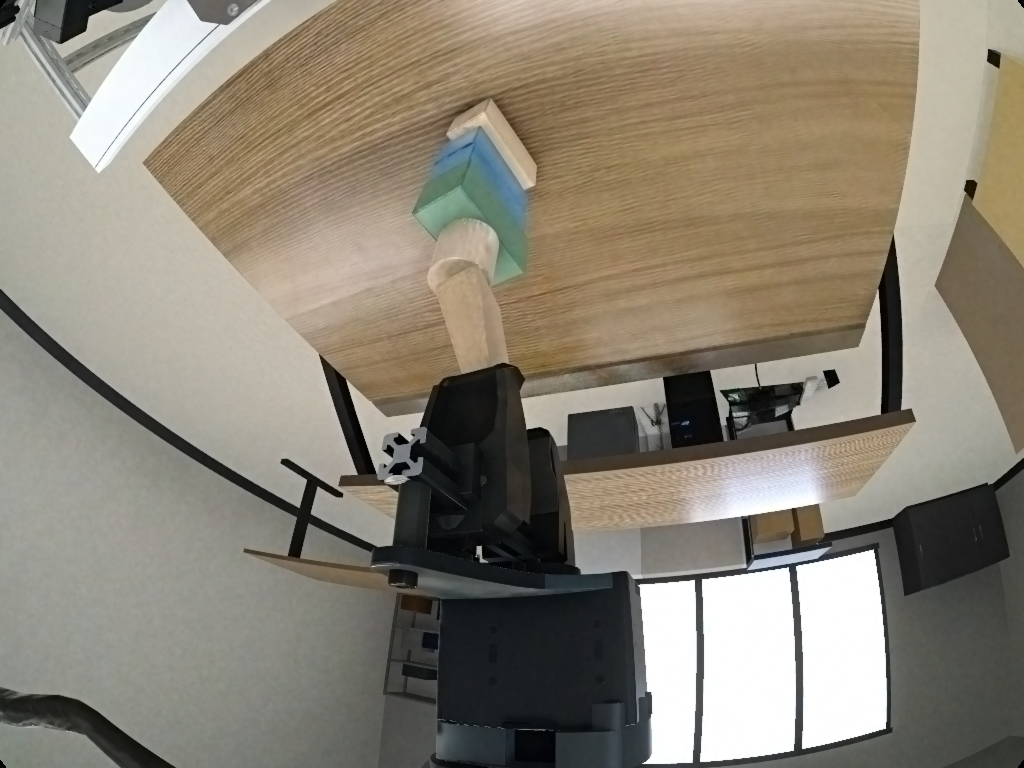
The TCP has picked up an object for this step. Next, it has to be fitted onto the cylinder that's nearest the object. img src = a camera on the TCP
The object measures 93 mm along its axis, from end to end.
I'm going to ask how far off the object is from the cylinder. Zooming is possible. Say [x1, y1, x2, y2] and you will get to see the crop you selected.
[370, 250, 540, 420]
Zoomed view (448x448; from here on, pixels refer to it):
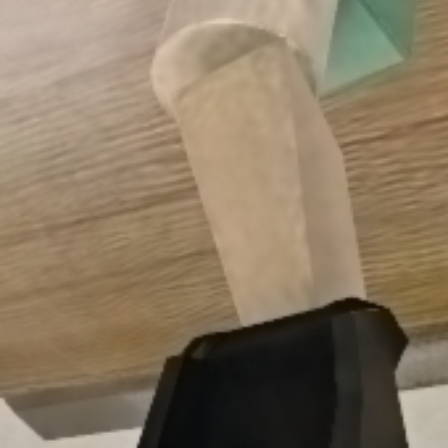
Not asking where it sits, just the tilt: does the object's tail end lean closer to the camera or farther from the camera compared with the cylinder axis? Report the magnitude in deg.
closer, 11°
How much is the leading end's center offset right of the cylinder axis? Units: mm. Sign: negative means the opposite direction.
5.8
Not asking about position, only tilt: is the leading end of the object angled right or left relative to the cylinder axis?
left
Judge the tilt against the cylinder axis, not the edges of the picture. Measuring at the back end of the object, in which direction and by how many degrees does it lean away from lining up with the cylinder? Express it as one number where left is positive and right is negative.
-15°
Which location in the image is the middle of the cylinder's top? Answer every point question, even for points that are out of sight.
[234, 87]
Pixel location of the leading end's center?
[262, 119]
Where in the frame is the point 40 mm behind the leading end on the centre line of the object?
[305, 285]
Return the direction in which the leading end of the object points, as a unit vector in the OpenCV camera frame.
[-0.22, -0.73, 0.65]
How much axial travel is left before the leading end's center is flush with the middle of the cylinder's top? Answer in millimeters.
7.3 mm
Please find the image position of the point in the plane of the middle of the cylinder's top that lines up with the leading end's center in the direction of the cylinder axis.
[268, 90]
